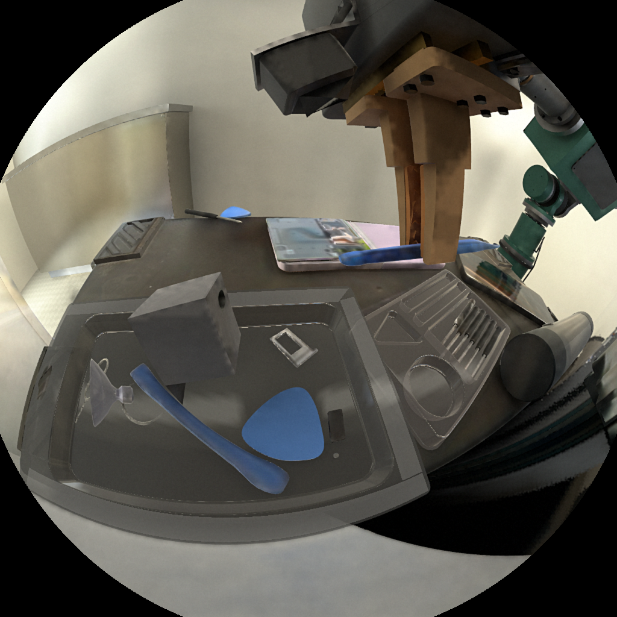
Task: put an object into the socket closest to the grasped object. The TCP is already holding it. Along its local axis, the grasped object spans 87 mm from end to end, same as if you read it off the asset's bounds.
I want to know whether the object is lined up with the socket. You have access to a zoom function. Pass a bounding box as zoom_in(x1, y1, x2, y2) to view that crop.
zoom_in(150, 130, 420, 400)
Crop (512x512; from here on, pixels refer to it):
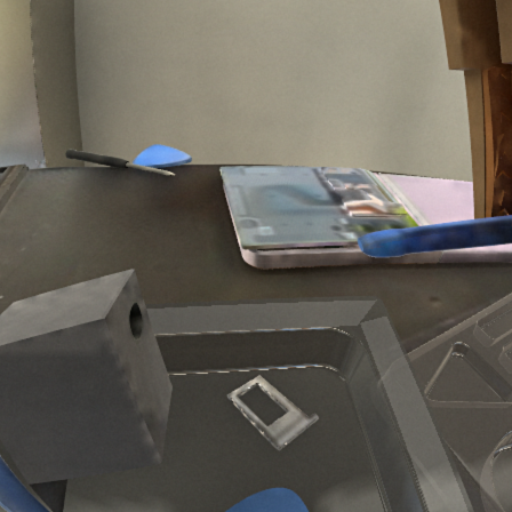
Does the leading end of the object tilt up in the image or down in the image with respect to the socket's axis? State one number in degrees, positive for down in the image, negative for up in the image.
-1
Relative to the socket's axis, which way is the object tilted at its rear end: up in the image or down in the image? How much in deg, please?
1 degree down
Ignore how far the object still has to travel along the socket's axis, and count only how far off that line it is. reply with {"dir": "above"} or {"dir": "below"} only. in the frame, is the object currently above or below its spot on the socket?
{"dir": "above"}
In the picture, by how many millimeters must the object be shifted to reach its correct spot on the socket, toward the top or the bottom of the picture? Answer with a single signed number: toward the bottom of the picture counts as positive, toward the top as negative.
+4.7 mm
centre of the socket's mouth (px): (136, 320)
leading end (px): (357, 247)
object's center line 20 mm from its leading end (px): (453, 233)
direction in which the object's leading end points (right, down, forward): [-0.98, 0.19, -0.08]
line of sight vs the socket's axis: 74 degrees
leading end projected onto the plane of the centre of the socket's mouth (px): (131, 295)
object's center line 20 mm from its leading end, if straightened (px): (452, 231)
